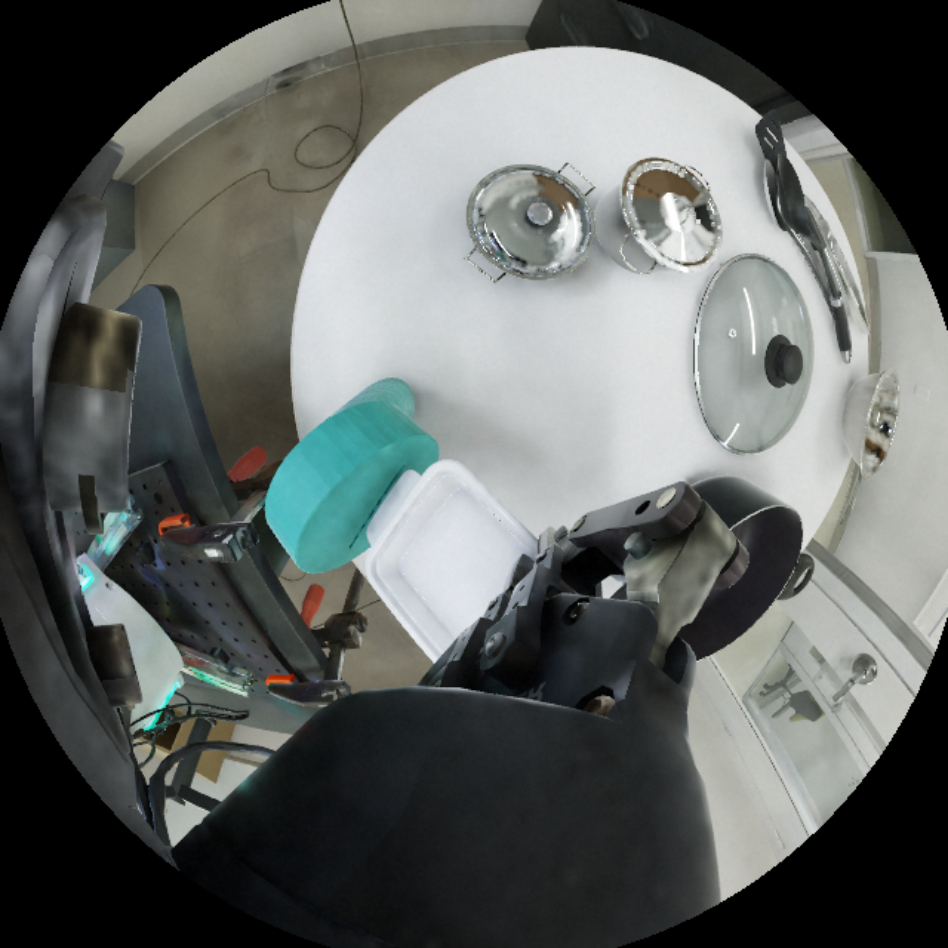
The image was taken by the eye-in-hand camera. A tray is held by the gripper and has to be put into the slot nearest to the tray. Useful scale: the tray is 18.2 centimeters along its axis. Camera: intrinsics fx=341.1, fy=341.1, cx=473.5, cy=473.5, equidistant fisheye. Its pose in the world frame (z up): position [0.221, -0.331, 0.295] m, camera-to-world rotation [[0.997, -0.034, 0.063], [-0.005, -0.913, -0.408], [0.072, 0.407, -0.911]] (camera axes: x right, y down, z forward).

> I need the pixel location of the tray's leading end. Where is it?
(384, 499)

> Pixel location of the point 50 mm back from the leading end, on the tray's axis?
(436, 562)

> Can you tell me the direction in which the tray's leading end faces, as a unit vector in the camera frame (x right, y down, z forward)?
[-0.66, -0.66, 0.35]

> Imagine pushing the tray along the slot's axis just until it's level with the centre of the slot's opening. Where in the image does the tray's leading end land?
(378, 492)

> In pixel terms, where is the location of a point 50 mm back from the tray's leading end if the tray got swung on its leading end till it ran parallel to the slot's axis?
(443, 559)

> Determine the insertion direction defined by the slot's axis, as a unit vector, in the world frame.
[-0.68, 0.51, -0.52]

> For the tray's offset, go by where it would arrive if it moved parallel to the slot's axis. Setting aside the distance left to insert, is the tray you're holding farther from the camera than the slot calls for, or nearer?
Nearer

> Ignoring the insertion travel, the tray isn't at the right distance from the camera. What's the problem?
It's too close to the camera.

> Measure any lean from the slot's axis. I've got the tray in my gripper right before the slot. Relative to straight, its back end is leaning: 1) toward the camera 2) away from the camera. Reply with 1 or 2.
1

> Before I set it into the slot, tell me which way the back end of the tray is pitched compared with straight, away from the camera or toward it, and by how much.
Toward the camera by 7°

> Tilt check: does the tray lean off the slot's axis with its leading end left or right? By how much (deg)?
right, 5 degrees

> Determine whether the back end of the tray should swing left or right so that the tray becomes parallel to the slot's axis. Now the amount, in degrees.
right, 5 degrees

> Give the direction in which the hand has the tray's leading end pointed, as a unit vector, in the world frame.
[-0.61, 0.46, -0.64]
